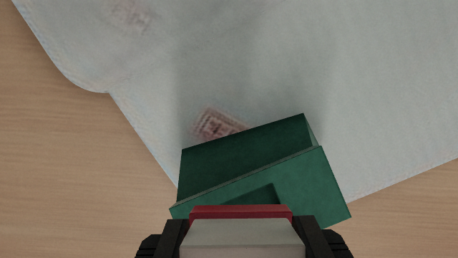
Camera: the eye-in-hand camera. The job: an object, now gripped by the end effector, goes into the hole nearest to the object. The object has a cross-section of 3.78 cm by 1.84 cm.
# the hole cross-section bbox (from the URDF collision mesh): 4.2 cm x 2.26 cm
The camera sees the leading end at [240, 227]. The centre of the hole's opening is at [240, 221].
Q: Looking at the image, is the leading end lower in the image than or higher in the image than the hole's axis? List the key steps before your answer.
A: Leading end at [240, 227], hole at [240, 221]
Gap along the axis ≈ 31.1 mm
Pushed straight in, it lands at [240, 216]
Its miss has a component of 5.0 px toward the top of the picture
Scale that way ≈ 2.14 px/mm
Offset = 5.0 / 2.14 = 2.3 mm
So: higher

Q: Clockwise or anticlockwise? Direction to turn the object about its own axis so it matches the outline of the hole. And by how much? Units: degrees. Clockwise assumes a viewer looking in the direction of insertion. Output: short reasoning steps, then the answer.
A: Across its leading end, its midline runs from [194, 227] to [287, 226]
Matched to the hole, that would run from [197, 245] to [283, 209]
So it's rolled about 22° clockwise
So: 22° anticlockwise
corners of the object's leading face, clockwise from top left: [193, 205], [286, 203], [287, 249], [194, 250]
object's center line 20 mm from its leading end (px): [241, 237]
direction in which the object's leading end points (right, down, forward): [0.02, 0.02, 1.00]
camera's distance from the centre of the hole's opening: 22.7 cm
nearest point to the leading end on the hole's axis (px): [240, 233]
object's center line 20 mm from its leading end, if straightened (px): [240, 236]
